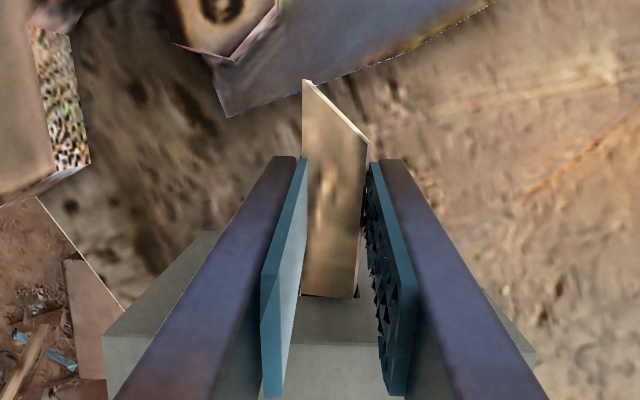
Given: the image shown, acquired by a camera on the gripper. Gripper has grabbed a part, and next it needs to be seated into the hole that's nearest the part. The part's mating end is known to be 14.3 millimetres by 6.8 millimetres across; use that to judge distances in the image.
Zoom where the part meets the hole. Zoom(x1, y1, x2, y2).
zoom(220, 70, 540, 390)
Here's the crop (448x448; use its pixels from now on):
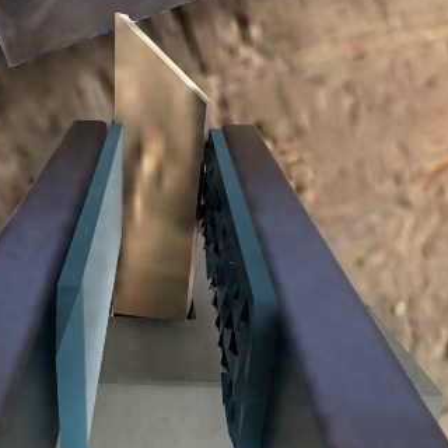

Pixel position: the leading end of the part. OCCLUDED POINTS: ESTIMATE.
(152, 309)

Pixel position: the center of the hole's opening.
(153, 307)

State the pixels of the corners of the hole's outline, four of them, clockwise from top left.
(113, 296), (192, 299), (196, 319), (110, 316)

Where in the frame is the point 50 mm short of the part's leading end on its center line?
(165, 35)

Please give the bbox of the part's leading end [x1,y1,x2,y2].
[112, 297, 190, 323]

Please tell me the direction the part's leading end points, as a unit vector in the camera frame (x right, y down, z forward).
[-0.04, 0.97, 0.24]

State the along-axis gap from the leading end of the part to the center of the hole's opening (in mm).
1 mm

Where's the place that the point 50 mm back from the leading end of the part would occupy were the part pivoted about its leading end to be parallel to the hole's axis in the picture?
(163, 35)

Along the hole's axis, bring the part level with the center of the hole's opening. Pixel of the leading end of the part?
(152, 315)

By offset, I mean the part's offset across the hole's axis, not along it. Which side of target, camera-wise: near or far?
Near.

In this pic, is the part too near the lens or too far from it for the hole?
Too near

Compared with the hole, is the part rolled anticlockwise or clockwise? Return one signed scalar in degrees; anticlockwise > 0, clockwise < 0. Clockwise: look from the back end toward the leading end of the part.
-13

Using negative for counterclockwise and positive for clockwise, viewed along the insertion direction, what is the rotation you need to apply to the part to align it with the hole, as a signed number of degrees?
-13°

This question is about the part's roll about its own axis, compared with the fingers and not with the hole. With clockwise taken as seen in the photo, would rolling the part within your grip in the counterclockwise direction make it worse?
No

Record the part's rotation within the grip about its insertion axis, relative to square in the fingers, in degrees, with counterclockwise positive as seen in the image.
-11°

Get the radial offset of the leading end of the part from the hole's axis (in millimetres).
3 mm
